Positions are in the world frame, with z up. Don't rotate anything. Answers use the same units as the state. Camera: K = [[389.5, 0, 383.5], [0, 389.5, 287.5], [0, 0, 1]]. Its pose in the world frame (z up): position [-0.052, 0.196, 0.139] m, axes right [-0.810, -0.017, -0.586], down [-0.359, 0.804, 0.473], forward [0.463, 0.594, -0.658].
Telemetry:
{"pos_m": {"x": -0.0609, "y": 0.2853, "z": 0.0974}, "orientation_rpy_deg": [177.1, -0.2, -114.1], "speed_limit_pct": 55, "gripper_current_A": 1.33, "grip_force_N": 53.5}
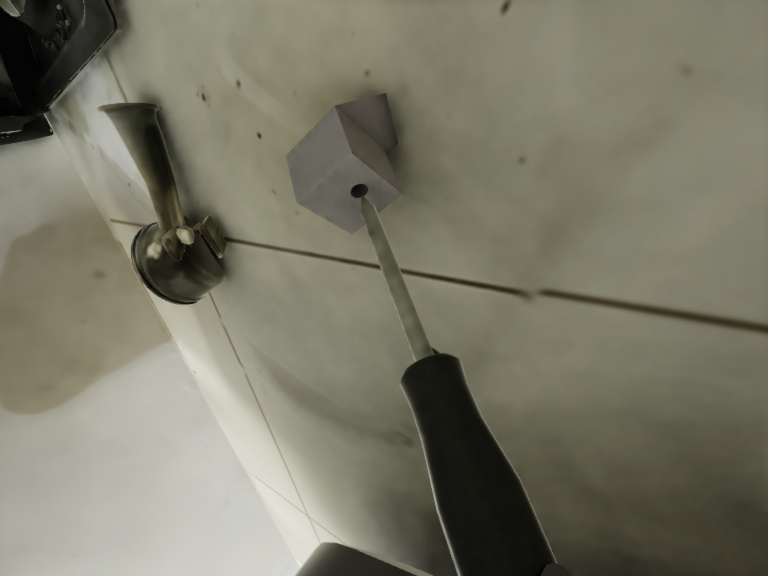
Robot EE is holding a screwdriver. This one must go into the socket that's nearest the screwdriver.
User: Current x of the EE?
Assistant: -0.0609 m
